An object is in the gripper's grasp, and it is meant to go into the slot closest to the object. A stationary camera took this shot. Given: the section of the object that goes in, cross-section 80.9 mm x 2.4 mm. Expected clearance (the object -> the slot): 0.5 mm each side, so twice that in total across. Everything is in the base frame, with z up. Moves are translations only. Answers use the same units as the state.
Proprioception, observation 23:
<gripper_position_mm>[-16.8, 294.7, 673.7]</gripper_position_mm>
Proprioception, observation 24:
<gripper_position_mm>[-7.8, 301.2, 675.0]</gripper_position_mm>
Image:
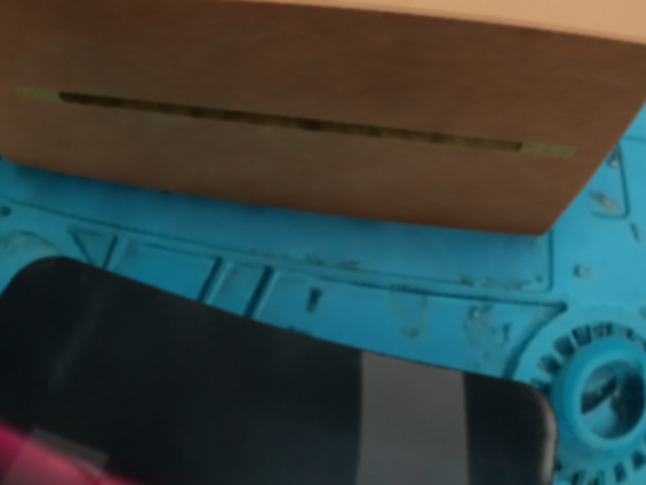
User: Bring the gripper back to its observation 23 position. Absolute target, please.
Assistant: [-16.8, 294.7, 673.7]
